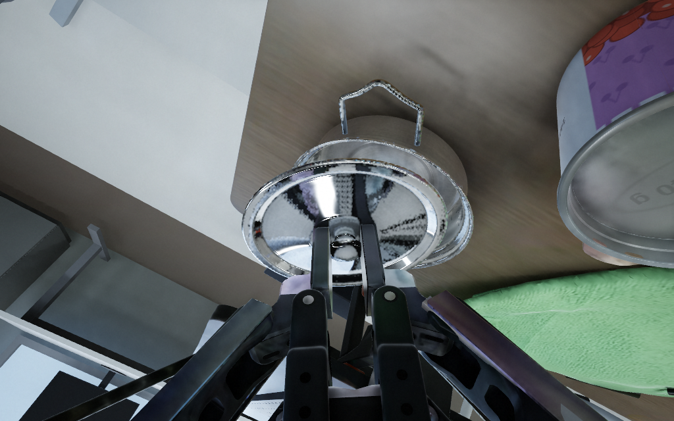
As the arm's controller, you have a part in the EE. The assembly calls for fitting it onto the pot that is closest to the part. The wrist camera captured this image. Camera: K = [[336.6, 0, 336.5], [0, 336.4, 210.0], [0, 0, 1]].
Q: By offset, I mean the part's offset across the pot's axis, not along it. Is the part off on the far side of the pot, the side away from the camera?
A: No
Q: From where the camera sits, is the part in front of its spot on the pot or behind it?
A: in front
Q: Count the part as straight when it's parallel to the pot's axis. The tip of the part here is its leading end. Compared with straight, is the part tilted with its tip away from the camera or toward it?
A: It's tilted with its tip away from the camera.
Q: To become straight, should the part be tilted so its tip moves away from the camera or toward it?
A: It should be tilted so its tip moves toward the camera.
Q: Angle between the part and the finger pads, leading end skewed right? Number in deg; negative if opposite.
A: 0
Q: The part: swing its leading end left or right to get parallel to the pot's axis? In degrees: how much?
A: Right, 21°
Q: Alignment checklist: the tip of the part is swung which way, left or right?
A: left
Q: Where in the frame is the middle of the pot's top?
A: (373, 215)
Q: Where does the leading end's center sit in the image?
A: (344, 232)
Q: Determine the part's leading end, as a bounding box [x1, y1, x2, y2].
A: [257, 167, 431, 275]
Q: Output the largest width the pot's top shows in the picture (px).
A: 192 px
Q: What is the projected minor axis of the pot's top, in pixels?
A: 120 px
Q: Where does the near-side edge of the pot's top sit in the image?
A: (403, 147)
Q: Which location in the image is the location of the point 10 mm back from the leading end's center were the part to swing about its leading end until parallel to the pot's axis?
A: (337, 248)
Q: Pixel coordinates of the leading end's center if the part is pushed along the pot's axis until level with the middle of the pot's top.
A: (356, 203)
